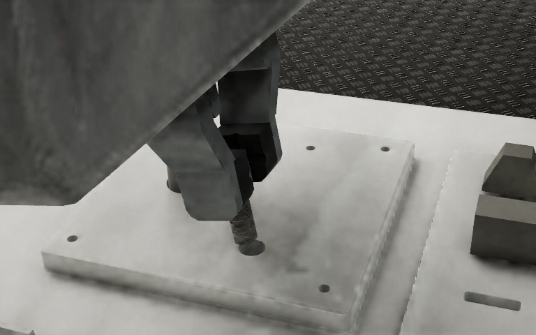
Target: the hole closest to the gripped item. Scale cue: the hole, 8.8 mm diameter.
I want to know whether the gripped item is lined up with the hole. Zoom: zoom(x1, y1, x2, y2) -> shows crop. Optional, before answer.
zoom(190, 180, 290, 280)
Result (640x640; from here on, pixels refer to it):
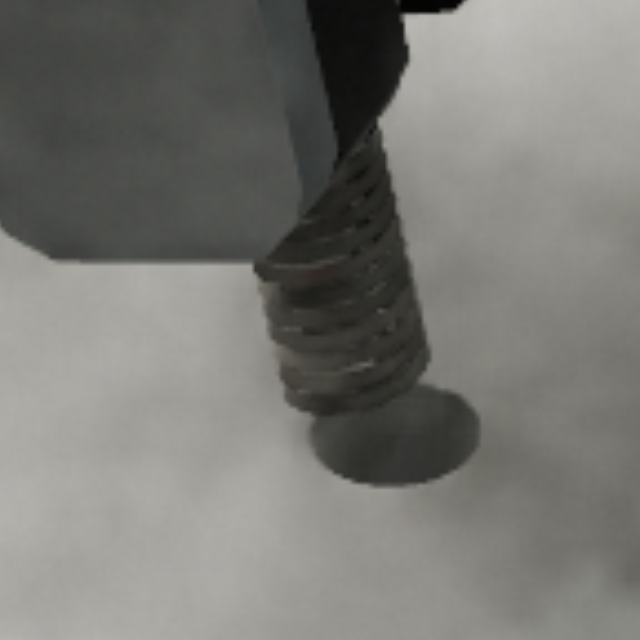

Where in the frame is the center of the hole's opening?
(395, 431)

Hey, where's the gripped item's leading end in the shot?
(358, 378)

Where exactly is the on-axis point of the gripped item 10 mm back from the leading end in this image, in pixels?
(320, 214)

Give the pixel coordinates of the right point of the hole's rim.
(479, 426)

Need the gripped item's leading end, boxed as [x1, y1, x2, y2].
[283, 338, 432, 419]

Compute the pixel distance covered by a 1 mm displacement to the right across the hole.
18.9

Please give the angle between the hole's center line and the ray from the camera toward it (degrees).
52.8°

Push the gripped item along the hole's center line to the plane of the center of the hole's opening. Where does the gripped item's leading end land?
(359, 400)

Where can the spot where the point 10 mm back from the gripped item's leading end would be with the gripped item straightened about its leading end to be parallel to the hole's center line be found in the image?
(348, 223)

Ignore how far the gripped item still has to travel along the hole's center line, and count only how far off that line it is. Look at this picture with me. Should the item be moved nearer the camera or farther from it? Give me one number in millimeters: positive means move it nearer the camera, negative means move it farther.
+3.0 mm

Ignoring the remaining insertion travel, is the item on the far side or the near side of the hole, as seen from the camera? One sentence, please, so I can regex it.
It is on the far side.

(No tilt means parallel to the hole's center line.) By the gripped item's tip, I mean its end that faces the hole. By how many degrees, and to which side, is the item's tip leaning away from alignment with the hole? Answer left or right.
8.3 degrees, right

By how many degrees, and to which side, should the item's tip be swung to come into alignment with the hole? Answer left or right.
8.3 degrees, left

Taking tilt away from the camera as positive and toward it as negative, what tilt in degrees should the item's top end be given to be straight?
-7.3°
